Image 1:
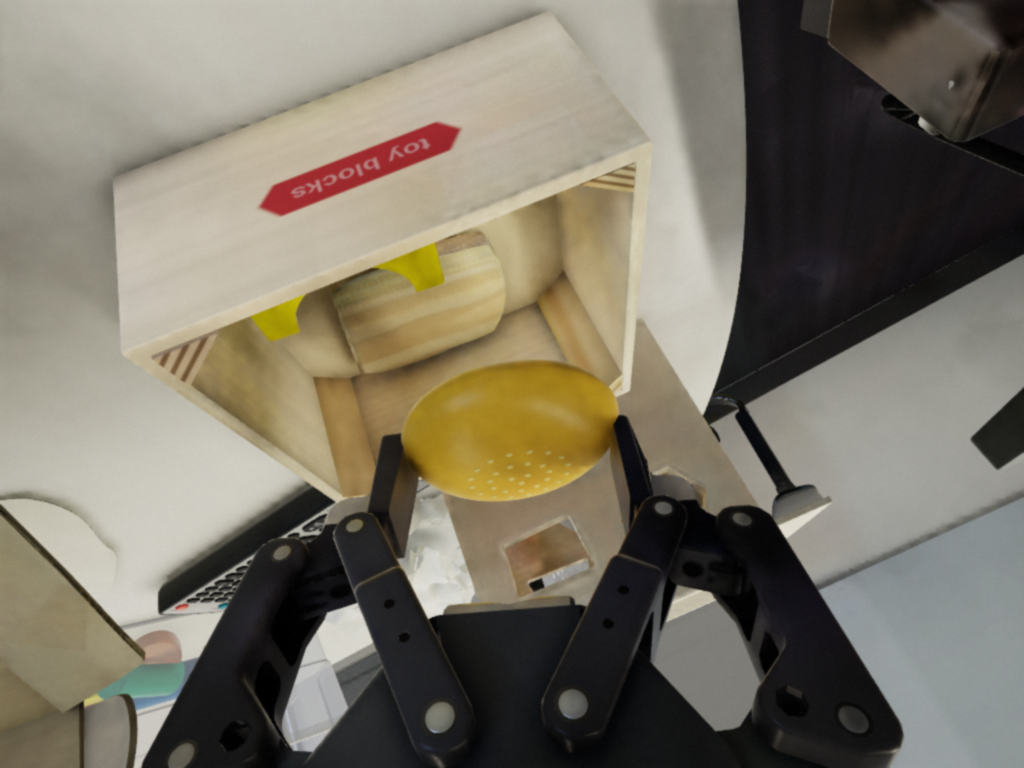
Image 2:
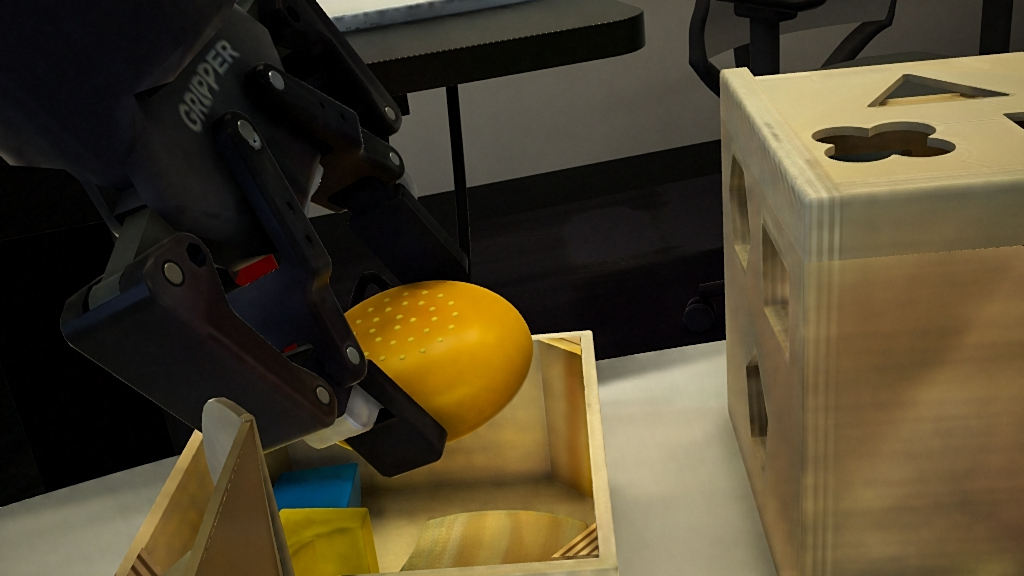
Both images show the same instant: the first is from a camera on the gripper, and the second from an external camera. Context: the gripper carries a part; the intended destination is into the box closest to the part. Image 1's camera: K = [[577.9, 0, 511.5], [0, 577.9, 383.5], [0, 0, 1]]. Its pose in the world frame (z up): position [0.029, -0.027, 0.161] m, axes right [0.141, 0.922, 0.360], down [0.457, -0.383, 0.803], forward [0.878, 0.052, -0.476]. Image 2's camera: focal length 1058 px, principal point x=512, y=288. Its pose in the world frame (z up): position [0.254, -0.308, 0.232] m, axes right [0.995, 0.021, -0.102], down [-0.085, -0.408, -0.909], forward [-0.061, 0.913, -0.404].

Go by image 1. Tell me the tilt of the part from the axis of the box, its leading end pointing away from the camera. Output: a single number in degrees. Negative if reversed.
6

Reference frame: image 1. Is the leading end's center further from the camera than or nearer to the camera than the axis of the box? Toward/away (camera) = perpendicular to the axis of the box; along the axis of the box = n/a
Further

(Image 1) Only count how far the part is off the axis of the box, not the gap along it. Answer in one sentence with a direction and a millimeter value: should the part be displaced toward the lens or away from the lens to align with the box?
It should be displaced 11.6 mm toward the lens.

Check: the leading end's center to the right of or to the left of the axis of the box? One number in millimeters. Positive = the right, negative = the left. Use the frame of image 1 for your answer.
10.8

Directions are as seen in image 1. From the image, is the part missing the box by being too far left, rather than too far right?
No
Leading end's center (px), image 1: x=509, y=421
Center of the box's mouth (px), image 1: x=456, y=378
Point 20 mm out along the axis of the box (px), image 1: x=476, y=429
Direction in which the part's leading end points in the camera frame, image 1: [-0.16, -0.81, 0.56]
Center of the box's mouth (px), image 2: x=387, y=442
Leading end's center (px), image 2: x=421, y=376
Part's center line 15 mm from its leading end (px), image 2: x=408, y=338
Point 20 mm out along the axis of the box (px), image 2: x=377, y=385
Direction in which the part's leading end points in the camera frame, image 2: [0.20, 0.80, 0.57]
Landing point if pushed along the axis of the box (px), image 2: x=428, y=421
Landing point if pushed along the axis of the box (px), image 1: x=492, y=382
